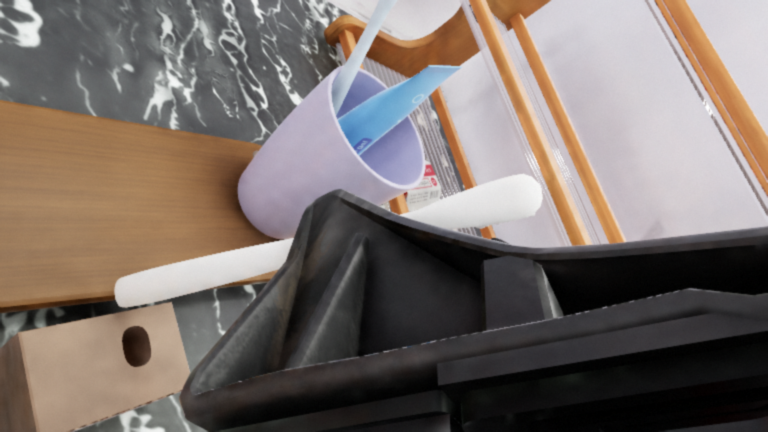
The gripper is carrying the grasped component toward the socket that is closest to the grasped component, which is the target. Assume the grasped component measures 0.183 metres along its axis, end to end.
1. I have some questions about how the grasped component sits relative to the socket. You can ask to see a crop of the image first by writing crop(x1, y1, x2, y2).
crop(0, 182, 250, 432)
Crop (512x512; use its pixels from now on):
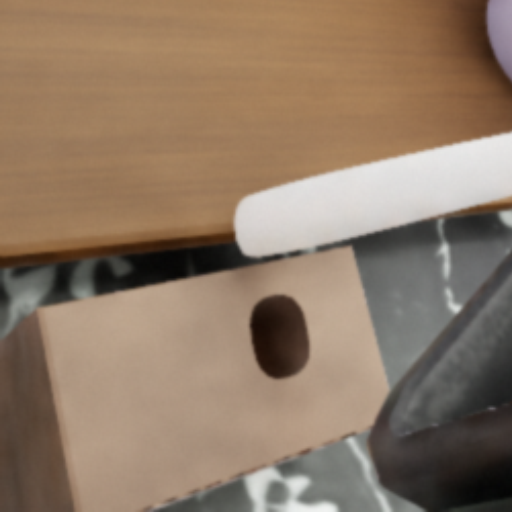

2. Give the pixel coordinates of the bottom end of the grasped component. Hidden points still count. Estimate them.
[240, 229]

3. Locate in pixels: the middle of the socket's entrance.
[280, 336]

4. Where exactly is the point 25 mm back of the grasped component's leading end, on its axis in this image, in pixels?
[315, 211]

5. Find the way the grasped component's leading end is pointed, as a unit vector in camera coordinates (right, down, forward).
[-0.87, 0.22, 0.45]

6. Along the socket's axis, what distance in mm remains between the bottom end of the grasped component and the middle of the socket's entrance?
2 mm

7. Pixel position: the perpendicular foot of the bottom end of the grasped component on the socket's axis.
[283, 334]

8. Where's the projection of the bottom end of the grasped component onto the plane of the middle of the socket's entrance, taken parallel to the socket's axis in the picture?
[237, 231]

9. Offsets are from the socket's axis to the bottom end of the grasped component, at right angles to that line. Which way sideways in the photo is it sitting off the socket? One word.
left

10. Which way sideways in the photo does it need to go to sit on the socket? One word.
right

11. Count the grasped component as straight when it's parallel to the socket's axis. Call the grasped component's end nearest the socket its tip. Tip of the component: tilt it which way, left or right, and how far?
14° to the right

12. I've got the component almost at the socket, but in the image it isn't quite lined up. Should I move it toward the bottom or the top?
bottom

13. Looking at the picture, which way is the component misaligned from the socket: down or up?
Up

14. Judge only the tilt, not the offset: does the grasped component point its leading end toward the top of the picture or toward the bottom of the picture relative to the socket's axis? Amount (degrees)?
4° up

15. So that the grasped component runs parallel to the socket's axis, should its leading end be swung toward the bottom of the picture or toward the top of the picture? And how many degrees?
4° down

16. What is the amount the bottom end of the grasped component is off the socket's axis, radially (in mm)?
24
